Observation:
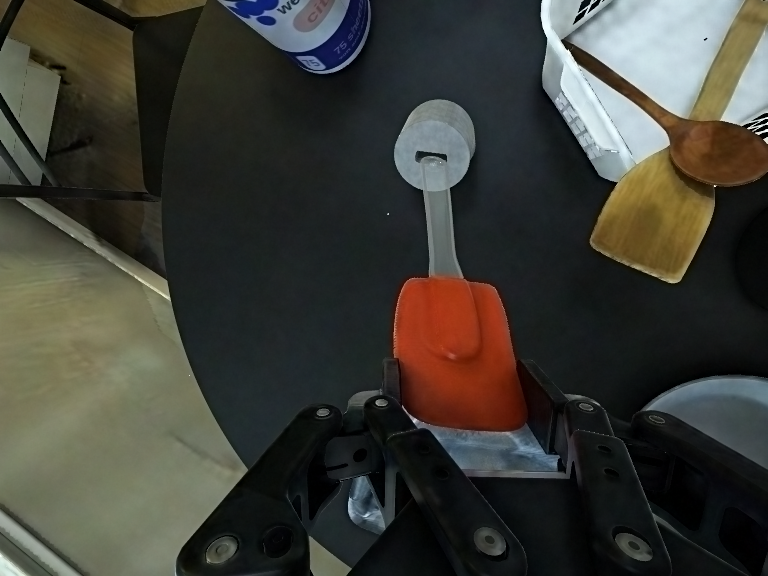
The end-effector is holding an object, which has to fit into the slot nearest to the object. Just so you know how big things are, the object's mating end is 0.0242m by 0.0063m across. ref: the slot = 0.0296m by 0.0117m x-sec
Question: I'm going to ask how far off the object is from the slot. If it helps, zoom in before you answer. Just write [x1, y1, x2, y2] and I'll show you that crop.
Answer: [370, 120, 470, 220]
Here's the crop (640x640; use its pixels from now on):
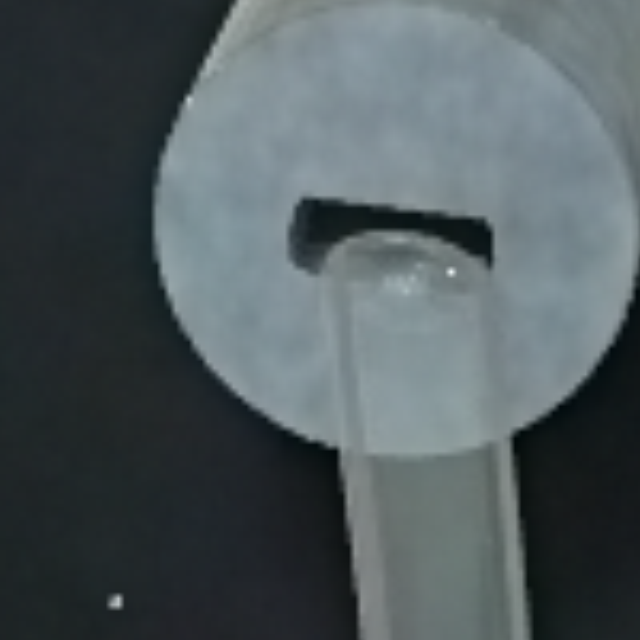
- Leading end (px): (398, 244)
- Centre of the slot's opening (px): (390, 246)
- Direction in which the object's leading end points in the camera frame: [0.04, -0.69, 0.73]
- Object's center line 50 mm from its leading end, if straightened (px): (332, 441)
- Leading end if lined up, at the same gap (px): (386, 257)
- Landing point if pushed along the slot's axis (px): (402, 233)
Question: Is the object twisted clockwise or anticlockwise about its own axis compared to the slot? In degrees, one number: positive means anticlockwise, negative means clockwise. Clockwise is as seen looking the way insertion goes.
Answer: -3
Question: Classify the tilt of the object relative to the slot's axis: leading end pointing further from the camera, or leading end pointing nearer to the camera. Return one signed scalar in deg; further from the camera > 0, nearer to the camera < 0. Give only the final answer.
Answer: 8
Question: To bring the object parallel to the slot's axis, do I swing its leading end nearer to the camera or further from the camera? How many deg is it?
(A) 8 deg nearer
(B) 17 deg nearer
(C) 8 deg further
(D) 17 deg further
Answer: A
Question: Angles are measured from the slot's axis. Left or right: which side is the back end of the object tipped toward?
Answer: Right
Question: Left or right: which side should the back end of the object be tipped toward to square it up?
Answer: Left
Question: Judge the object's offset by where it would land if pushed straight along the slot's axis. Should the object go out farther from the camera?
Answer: Yes
